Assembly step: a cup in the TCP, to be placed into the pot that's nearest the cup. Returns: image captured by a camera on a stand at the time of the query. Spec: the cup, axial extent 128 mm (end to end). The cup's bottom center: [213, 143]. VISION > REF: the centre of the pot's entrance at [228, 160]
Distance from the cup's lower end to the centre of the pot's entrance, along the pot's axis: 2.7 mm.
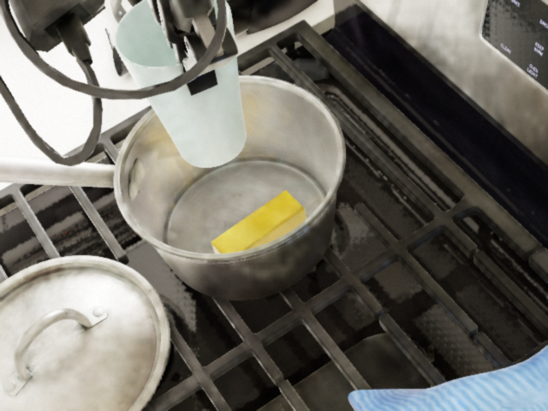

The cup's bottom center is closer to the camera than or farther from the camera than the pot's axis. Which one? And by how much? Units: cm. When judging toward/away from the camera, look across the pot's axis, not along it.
Farther, 2.09 cm

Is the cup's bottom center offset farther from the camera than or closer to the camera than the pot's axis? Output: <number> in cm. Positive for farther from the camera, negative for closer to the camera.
2.09

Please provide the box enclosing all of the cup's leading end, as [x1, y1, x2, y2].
[180, 118, 246, 168]

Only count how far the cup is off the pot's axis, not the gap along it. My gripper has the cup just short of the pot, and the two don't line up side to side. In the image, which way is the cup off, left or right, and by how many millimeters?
Left, 7.4 mm

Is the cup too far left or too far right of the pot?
left

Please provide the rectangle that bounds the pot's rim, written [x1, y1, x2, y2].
[120, 79, 338, 253]

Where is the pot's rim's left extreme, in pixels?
[121, 192]

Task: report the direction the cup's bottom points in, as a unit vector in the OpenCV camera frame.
[0.19, 0.62, 0.76]

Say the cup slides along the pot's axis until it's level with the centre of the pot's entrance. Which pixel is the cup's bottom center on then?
[214, 145]

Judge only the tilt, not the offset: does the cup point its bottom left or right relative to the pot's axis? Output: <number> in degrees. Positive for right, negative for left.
2

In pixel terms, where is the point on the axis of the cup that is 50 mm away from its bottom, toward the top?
[198, 101]

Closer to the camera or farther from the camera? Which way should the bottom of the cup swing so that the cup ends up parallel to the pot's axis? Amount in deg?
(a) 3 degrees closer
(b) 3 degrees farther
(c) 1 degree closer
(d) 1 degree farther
b

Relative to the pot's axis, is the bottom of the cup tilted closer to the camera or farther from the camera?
Closer
